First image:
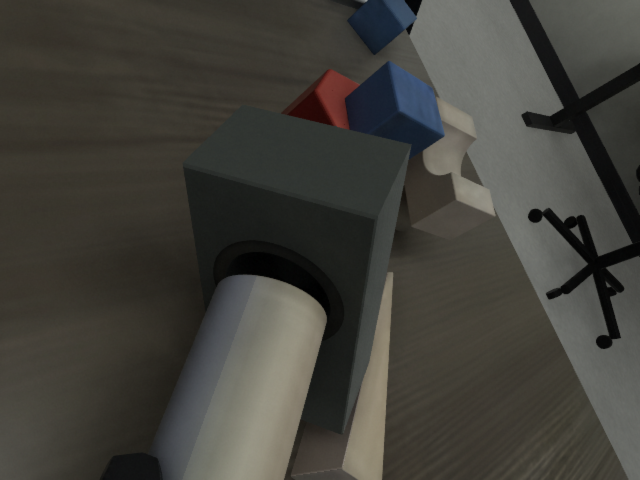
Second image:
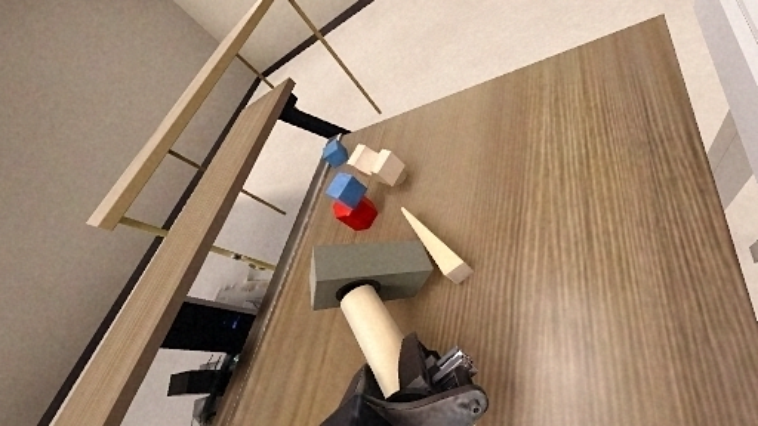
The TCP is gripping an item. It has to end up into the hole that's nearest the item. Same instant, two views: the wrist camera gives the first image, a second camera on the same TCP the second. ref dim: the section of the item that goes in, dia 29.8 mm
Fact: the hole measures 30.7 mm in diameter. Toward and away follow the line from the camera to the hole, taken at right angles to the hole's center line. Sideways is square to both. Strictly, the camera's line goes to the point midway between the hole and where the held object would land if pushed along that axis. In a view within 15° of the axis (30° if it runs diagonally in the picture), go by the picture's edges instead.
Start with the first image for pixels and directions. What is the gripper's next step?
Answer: Tilt the item's rear end 11 deg left and 12 deg closer to the camera, pivoting on its leading end. Shift the item 2.6 mm farther from the camera. Then push it straight in.
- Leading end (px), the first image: (272, 303)
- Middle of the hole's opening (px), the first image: (276, 295)
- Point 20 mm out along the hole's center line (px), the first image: (242, 353)
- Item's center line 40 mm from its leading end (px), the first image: (217, 463)
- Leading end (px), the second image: (357, 296)
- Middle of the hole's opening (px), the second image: (358, 291)
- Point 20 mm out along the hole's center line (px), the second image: (363, 315)
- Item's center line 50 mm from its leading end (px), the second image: (390, 356)
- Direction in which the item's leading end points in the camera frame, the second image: [-0.50, -0.60, 0.62]
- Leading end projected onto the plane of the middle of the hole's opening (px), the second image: (356, 291)
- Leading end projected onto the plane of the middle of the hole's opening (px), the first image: (279, 290)
